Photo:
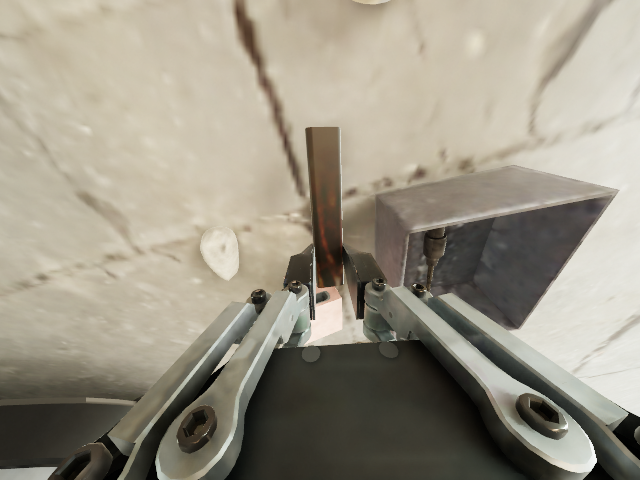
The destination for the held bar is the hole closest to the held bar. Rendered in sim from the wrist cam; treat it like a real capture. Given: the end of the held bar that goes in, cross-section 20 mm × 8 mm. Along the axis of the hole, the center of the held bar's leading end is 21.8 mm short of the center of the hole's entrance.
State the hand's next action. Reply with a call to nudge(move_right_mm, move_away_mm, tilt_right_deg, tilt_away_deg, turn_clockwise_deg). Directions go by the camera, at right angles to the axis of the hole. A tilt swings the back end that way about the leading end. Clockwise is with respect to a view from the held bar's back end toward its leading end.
nudge(-12.4, 5.6, -2, -15, -10)
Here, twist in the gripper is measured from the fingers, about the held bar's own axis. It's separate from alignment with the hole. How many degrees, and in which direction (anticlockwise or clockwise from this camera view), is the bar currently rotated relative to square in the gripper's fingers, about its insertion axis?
8°, anticlockwise
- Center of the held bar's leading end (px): [330, 284]
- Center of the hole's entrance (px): [315, 299]
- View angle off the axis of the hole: 39°
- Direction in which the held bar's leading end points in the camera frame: [0.06, 0.95, 0.32]
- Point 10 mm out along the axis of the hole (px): [314, 290]
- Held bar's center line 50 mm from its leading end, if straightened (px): [326, 224]
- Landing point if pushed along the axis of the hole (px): [331, 303]
